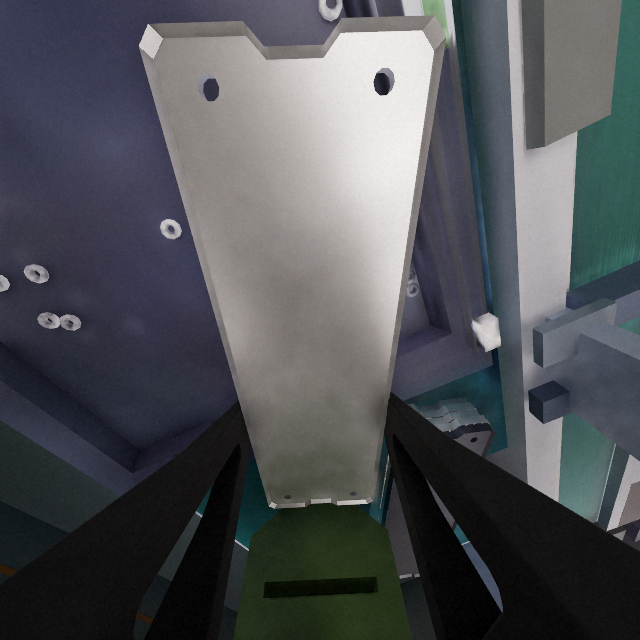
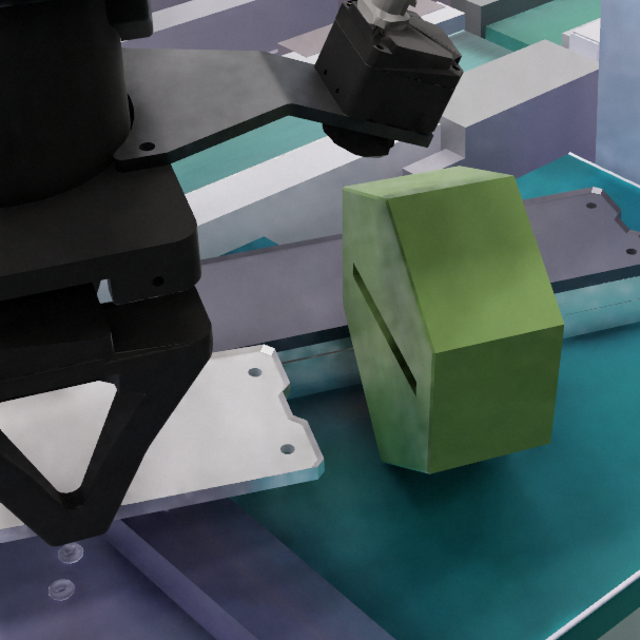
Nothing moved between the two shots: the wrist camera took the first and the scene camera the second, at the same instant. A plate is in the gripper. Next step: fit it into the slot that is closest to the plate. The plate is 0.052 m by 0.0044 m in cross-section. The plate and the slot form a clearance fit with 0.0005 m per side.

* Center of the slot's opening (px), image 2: (383, 326)

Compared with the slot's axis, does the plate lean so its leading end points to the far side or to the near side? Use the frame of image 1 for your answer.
Far side

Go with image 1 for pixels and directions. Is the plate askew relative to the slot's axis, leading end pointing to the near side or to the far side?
Far side
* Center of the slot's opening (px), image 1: (320, 587)
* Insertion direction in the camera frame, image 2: [0.91, -0.19, 0.35]
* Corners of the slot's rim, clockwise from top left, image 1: (264, 582), (376, 576), (379, 592), (262, 598)
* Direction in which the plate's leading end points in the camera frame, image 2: [0.90, -0.14, 0.40]
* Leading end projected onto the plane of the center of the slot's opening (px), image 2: (380, 388)
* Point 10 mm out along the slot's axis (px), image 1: (320, 577)
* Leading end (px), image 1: (321, 501)
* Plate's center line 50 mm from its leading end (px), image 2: (114, 440)
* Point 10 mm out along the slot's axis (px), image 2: (347, 334)

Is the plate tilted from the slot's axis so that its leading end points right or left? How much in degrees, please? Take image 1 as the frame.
0°
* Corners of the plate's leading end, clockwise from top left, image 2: (273, 344), (326, 461), (325, 473), (273, 356)
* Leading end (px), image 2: (299, 407)
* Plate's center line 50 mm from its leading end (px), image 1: (317, 441)

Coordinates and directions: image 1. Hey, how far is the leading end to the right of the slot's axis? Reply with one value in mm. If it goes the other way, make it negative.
+2

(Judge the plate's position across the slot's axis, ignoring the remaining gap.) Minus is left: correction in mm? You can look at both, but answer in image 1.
-2 mm
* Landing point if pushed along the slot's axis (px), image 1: (322, 525)

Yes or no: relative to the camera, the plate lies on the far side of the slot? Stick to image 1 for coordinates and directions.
Yes

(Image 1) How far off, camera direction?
24 mm too far from the camera.

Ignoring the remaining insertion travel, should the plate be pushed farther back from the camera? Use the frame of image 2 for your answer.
No.

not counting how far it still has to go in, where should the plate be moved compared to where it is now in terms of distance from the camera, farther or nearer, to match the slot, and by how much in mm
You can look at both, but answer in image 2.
nearer, 18 mm
